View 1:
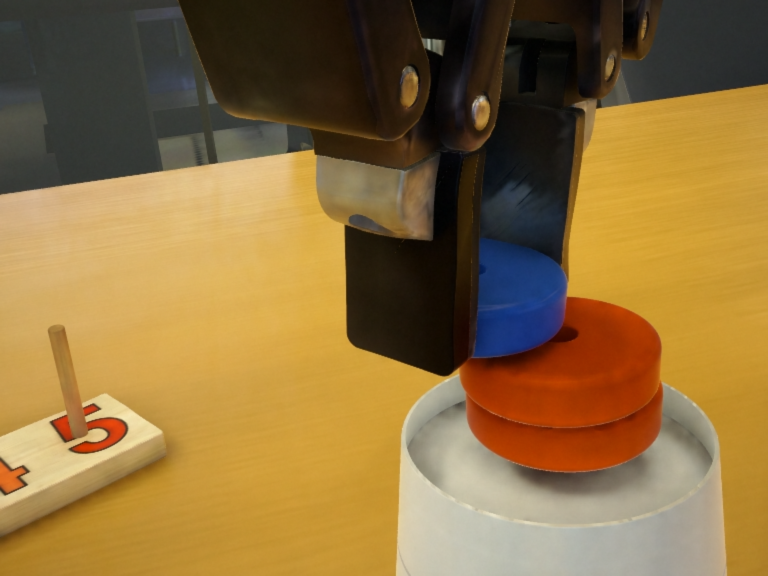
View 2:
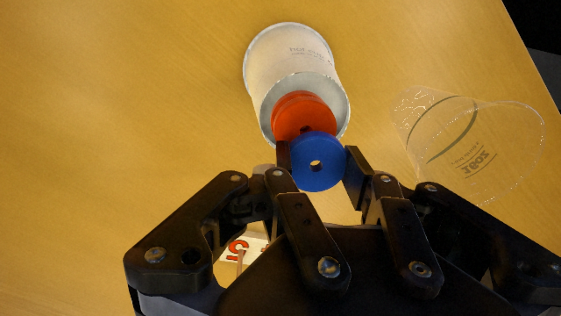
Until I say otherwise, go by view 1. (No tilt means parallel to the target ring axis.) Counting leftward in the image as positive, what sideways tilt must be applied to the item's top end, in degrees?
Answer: 5°

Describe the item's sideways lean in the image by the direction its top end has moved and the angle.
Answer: Right, 5°

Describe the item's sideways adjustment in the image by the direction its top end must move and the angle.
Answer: Left, 5°

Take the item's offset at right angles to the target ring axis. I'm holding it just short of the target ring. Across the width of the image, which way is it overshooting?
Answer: To the left.

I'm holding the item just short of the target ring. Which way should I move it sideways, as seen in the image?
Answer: Right.

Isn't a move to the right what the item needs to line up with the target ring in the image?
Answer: Yes

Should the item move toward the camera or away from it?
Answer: toward

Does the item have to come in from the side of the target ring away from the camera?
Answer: Yes

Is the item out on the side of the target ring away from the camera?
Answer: Yes
